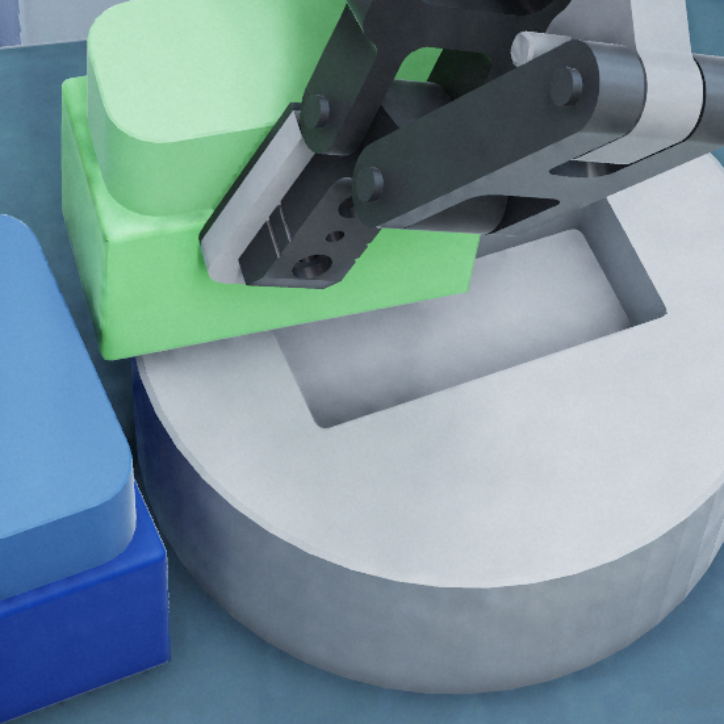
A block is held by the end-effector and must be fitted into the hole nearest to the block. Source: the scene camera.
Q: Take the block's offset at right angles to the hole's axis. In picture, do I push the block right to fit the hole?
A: Yes

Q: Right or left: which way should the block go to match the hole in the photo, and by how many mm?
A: Right, 34.0 mm

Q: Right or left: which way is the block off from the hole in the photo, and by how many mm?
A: Left, 34.0 mm

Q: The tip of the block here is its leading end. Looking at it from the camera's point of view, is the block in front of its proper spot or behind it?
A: behind

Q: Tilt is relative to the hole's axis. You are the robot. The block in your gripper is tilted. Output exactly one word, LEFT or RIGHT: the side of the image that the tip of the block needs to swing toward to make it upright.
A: RIGHT

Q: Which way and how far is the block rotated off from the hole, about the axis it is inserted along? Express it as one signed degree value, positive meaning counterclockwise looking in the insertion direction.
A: -7°

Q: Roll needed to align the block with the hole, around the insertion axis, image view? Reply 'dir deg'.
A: ccw 7
